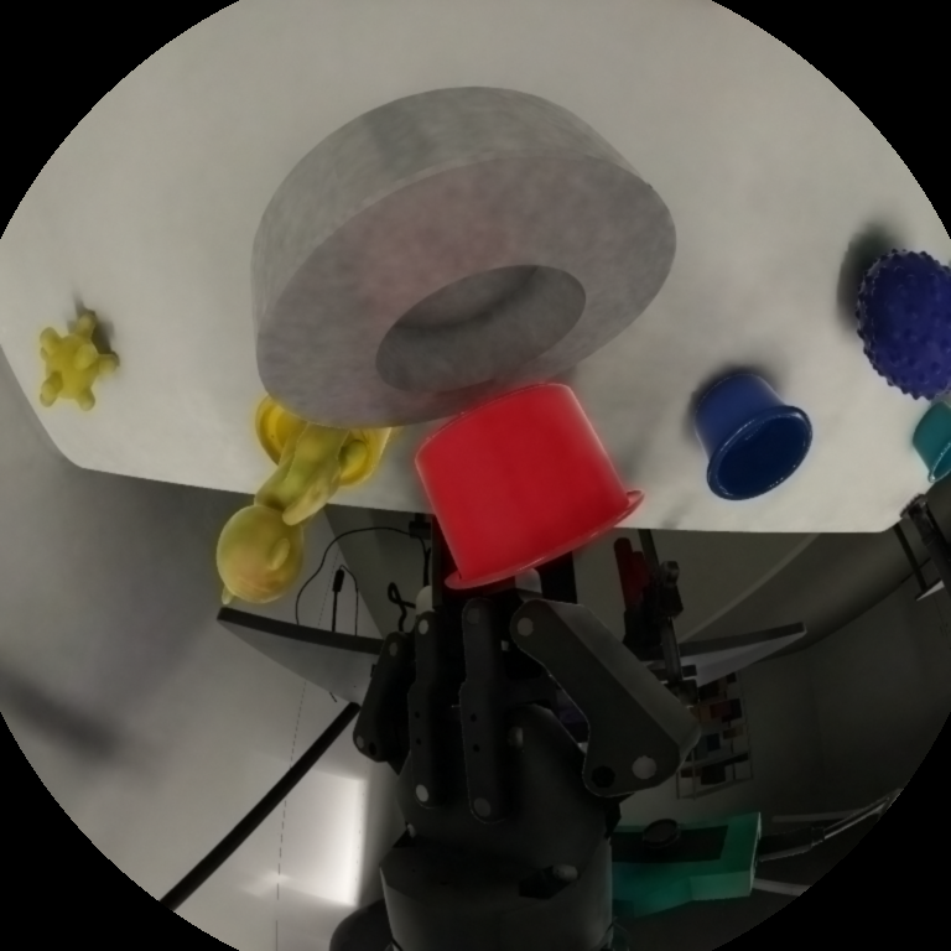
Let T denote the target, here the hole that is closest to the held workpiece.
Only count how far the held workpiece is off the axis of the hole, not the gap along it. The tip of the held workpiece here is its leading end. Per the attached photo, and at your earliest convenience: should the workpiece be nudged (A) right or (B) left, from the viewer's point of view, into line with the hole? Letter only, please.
A
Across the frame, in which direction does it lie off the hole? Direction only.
left
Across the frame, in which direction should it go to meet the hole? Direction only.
right
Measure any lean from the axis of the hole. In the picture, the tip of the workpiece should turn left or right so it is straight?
right
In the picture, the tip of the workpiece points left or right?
left
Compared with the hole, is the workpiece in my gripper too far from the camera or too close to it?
It's too far from the camera.
